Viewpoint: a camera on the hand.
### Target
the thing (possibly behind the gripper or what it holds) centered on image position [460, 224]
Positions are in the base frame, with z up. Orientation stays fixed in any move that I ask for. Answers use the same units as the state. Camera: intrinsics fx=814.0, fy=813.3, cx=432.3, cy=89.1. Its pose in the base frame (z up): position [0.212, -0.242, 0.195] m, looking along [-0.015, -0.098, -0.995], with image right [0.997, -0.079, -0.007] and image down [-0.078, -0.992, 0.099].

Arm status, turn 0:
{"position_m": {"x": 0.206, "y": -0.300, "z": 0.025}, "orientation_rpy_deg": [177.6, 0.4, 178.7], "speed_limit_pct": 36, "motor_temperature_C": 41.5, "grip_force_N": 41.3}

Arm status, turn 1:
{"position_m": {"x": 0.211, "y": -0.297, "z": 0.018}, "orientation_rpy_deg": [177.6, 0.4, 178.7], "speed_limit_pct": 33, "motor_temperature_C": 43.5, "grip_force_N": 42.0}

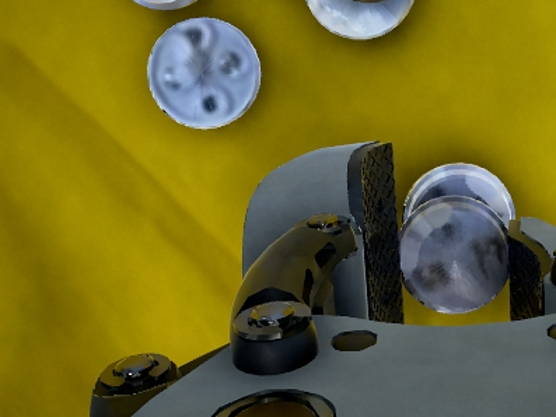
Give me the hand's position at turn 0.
{"x": 0.206, "y": -0.300, "z": 0.025}
